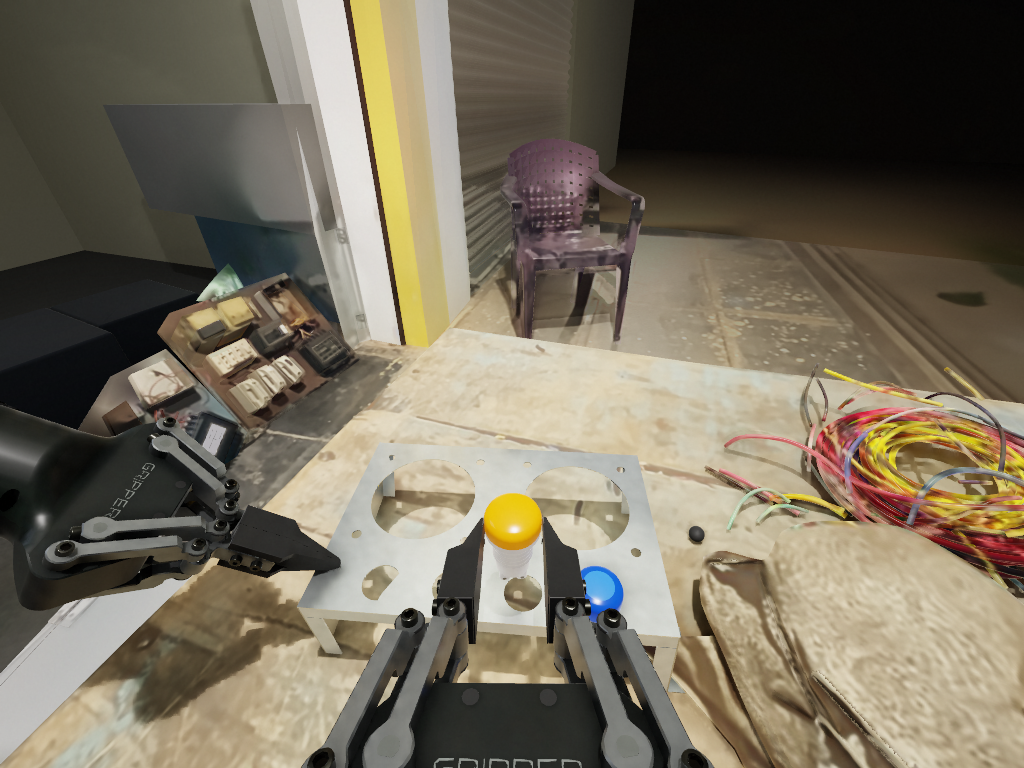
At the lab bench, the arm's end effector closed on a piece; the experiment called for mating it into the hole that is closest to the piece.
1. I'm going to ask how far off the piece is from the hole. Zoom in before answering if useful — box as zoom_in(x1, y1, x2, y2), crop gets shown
zoom_in(430, 490, 570, 630)
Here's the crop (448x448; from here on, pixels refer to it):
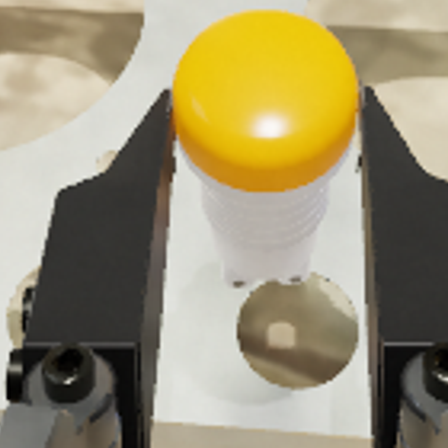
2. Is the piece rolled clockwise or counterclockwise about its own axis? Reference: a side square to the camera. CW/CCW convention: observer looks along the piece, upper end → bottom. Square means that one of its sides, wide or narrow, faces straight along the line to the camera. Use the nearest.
counterclockwise
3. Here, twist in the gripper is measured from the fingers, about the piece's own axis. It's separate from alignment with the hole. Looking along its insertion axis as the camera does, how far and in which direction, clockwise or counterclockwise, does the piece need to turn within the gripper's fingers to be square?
It needs to turn 5° clockwise in the fingers.
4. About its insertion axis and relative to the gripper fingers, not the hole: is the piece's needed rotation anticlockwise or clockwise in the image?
clockwise
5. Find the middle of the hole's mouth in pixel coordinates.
x=297, y=327
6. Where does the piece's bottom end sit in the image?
x=264, y=257
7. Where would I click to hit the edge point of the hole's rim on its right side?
x=359, y=328
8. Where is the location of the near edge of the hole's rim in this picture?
x=298, y=389
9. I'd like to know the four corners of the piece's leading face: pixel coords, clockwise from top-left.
x=221, y=228, x=301, y=222, x=309, y=287, x=224, y=293
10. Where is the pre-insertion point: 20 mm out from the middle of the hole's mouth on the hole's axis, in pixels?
x=298, y=261
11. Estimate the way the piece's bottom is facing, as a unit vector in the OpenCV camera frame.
[0.00, 0.80, 0.60]
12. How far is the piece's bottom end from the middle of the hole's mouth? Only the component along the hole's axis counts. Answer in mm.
21.1 mm
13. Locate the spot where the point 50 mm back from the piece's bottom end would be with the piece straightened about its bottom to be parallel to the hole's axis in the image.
x=262, y=57
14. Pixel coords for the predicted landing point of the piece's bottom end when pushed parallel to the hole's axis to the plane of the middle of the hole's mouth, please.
x=264, y=328
